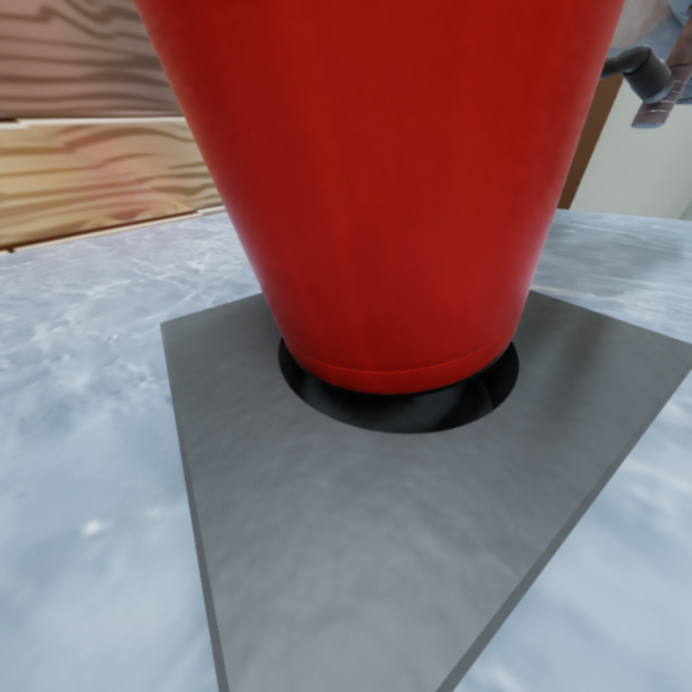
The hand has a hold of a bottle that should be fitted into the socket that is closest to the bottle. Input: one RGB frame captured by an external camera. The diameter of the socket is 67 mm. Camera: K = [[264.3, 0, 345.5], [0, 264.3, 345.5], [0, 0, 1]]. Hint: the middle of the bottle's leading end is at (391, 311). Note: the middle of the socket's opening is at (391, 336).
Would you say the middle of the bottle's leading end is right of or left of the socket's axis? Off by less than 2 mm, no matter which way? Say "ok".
ok
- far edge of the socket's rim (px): (394, 287)
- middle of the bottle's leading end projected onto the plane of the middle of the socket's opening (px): (390, 325)
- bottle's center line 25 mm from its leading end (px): (384, 228)
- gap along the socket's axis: 4.9 mm
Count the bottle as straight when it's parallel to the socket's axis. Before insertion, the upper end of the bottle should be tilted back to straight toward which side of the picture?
Right
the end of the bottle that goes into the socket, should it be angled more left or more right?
left
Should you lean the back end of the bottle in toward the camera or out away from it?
away
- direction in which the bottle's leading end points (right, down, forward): [0.17, 0.73, 0.66]
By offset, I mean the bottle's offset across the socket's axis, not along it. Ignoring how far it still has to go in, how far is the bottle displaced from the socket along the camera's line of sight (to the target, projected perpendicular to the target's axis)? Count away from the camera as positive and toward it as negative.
+6.1 mm
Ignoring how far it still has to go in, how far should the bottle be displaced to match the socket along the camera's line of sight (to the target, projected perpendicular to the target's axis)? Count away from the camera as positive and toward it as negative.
-6.1 mm
